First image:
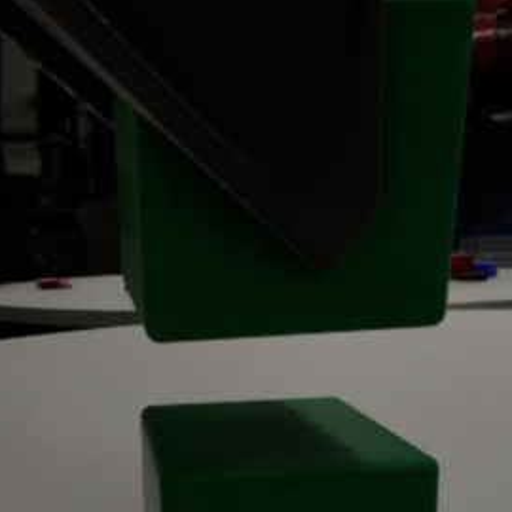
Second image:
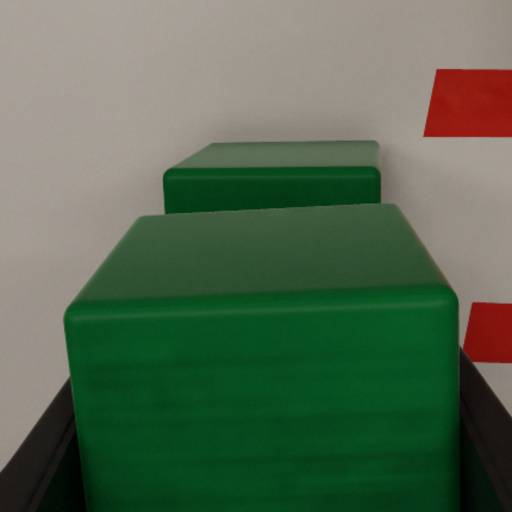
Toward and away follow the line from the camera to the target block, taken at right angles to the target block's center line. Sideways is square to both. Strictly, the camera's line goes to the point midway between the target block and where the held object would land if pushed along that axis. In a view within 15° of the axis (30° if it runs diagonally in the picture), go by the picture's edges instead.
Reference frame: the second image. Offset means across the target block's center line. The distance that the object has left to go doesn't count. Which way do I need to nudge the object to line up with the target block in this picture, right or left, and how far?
Left, 5 mm
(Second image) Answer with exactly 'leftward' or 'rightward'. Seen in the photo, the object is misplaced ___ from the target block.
rightward
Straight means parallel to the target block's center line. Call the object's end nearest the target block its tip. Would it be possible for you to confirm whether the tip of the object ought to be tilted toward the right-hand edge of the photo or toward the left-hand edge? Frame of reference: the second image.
It ought to be tilted toward the right-hand edge.
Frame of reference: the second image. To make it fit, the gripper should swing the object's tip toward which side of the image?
Right
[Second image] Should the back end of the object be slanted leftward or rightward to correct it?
It should be slanted leftward.
